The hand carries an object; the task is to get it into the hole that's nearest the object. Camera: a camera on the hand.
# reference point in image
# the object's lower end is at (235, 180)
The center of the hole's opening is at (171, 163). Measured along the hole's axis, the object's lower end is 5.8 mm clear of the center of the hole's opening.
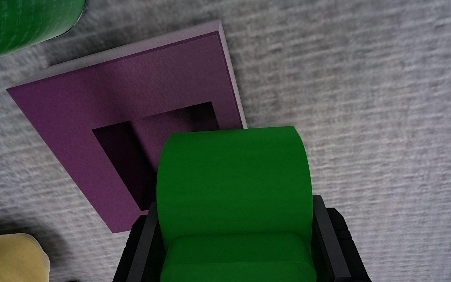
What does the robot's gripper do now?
Swing the object's back end 2.9° right and 9.6° farther from the camera, pivoting on its leading end. Roll it 9.9° counterclockwise, as seen from its back end. Move the object 35.2 mm left and 1.7 mm closer to the camera. Then slide it straight in.
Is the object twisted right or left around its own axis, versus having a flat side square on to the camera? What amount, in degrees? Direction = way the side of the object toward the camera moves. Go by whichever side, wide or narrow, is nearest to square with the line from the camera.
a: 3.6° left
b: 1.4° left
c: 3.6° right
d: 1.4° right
a
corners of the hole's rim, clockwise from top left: (91, 129), (211, 101), (239, 192), (141, 211)
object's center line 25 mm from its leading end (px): (235, 209)
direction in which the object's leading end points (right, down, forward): [0.03, -0.39, 0.92]
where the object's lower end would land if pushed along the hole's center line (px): (235, 173)
